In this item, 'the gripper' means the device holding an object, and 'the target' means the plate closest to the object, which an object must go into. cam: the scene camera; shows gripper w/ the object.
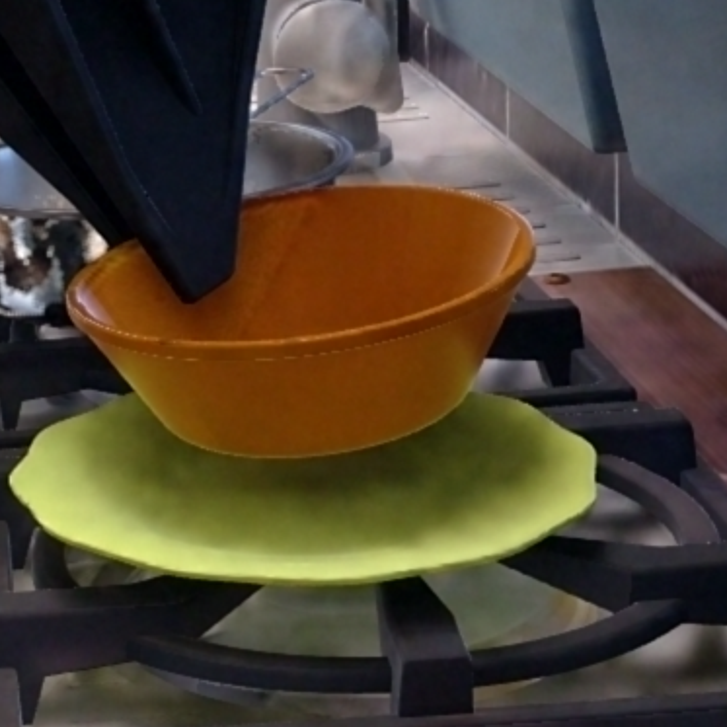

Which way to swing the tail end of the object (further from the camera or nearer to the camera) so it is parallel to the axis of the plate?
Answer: Further
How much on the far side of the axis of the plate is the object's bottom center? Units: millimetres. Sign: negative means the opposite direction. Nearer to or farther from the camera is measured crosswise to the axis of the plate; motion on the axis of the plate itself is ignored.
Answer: 18
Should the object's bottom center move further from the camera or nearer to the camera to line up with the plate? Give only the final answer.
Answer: Nearer
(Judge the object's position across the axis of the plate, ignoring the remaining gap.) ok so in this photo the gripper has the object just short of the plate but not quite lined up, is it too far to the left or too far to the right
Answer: too far to the left
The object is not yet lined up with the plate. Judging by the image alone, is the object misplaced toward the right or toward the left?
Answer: Toward the left
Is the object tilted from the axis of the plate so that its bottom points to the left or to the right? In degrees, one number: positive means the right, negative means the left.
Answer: 4
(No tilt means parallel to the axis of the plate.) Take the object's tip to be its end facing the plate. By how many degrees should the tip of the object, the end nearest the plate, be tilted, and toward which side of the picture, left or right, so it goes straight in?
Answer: 4° to the left
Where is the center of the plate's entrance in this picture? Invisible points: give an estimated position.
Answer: (323, 470)
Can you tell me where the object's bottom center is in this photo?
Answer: (315, 400)
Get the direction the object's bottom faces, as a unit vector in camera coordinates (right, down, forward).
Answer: [0.18, 0.95, 0.26]
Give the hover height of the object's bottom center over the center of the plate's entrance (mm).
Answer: 6 mm
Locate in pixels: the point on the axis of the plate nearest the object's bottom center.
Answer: (321, 435)
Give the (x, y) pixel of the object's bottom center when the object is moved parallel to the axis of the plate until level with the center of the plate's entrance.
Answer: (317, 434)
